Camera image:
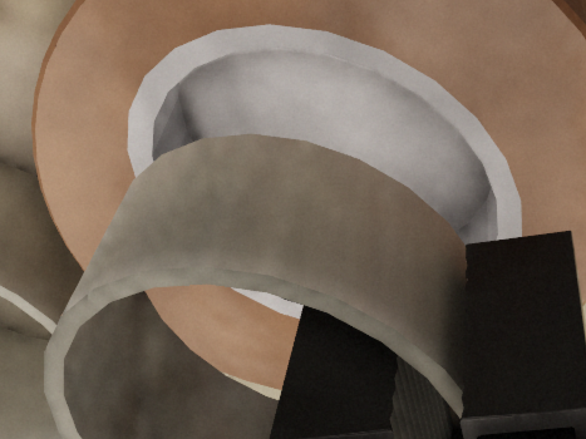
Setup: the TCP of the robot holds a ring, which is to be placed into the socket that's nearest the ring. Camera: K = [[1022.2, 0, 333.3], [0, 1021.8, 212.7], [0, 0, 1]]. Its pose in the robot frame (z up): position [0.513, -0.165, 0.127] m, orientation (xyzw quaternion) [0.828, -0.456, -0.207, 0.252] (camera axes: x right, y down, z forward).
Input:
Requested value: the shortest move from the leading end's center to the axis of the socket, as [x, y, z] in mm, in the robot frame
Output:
[0.1, 0.0, 0.0]

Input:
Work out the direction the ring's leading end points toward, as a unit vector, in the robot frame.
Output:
[-0.07, -0.04, -1.00]

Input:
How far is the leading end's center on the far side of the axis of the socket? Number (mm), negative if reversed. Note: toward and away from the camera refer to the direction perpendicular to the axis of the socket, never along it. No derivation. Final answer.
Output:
0

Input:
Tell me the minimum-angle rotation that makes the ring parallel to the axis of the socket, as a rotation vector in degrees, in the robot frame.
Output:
[2, -4, 0]

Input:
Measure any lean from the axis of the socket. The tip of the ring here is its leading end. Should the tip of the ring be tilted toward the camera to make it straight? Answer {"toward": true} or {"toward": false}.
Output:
{"toward": true}

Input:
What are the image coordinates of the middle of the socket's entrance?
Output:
[325, 195]

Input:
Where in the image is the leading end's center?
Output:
[305, 291]

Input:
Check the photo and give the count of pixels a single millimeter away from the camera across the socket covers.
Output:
8.3

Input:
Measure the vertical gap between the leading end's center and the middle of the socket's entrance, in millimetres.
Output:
14

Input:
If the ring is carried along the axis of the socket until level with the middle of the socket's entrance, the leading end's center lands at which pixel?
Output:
[325, 195]

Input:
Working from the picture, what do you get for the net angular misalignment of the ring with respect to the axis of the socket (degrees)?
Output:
5
